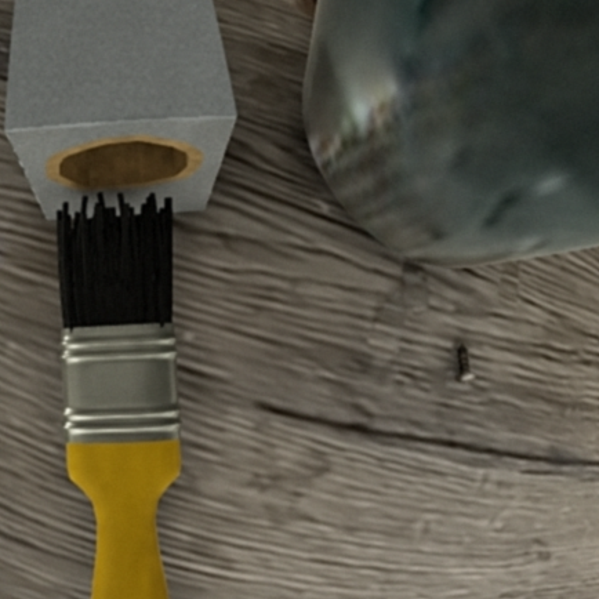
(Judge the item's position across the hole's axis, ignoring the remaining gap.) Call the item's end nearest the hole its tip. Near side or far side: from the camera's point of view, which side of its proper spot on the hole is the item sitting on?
Far side
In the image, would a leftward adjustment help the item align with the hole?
No
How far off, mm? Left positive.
3.0 mm
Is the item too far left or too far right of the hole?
left
